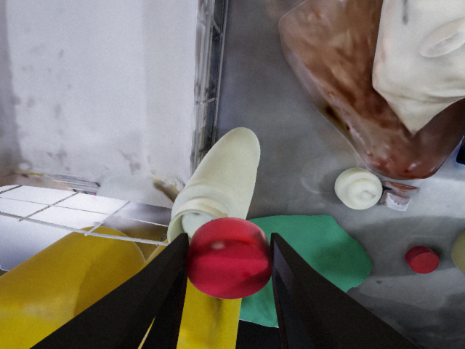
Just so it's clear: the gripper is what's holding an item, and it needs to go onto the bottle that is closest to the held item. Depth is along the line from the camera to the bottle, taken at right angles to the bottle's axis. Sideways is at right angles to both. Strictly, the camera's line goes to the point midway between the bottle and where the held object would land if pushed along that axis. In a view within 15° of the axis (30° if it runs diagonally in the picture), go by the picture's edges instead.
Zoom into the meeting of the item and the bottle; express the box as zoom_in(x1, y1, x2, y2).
zoom_in(130, 89, 390, 349)
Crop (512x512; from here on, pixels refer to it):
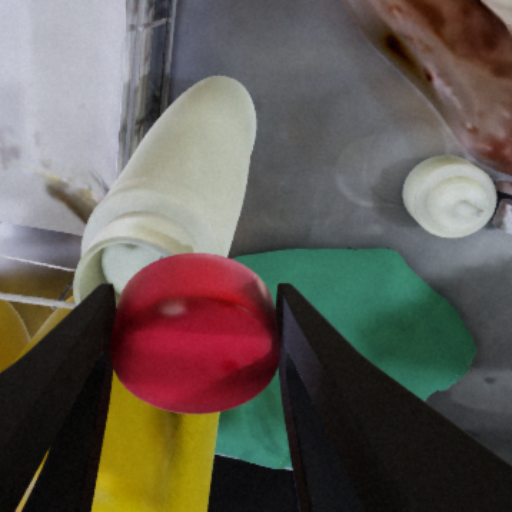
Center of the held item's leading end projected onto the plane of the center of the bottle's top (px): x=199, y=299
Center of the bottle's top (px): x=131, y=294
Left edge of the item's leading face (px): x=119, y=296

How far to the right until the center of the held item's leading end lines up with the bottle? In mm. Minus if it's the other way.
-17.2

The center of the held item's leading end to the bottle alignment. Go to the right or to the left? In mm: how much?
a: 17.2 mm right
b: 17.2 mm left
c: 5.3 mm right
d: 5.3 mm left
b
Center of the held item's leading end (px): x=196, y=315

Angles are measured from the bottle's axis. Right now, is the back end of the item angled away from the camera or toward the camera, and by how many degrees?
Away from the camera, 9 degrees

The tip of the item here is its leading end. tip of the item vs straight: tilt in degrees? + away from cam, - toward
-9°
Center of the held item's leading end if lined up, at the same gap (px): x=123, y=308
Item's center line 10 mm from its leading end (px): x=195, y=347
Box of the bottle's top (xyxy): [71, 236, 192, 348]

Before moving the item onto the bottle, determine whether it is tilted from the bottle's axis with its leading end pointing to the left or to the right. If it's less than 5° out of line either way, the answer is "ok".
Left

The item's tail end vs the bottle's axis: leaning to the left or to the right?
Right
